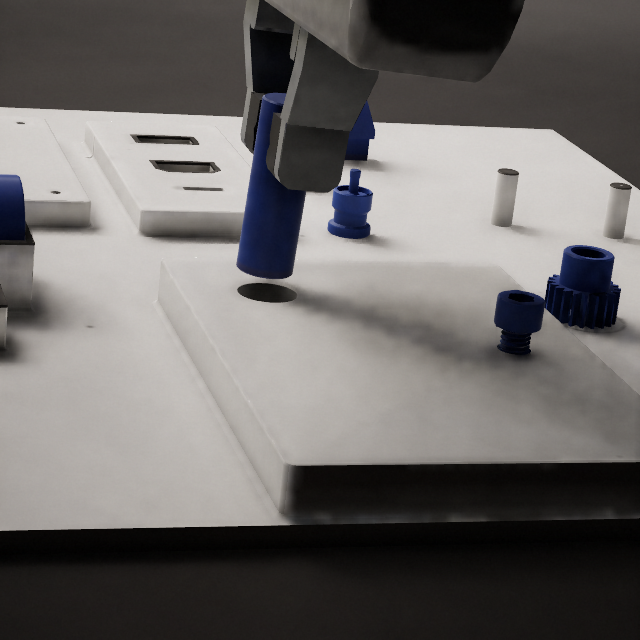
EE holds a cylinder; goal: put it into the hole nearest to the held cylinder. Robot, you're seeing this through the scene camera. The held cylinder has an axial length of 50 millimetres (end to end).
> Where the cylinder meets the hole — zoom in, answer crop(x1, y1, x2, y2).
crop(160, 160, 340, 340)
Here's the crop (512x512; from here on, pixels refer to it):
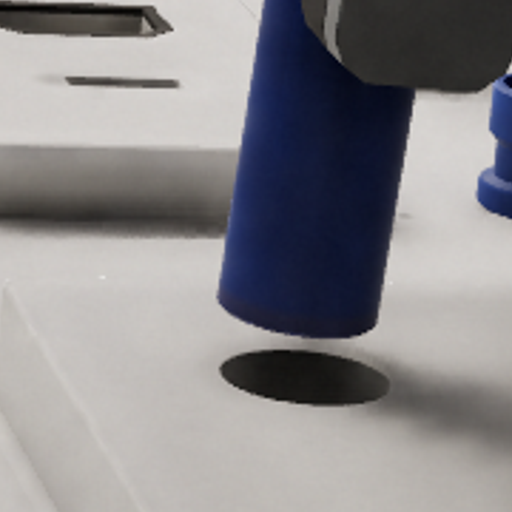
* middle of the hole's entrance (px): (305, 376)
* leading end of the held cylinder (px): (296, 314)
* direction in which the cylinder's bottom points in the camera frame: [-0.16, 0.94, 0.30]
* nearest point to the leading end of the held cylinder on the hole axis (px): (309, 334)
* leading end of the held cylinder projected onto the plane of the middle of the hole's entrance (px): (291, 356)

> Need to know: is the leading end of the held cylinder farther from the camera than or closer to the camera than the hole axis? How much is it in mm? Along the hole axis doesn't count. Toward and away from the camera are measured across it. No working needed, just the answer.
farther, 6.0 mm

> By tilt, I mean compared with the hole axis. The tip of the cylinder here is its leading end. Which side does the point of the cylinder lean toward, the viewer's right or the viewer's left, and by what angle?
The viewer's left, 3°

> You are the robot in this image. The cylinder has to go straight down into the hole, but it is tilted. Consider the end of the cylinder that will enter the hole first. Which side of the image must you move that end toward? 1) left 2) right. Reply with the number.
2
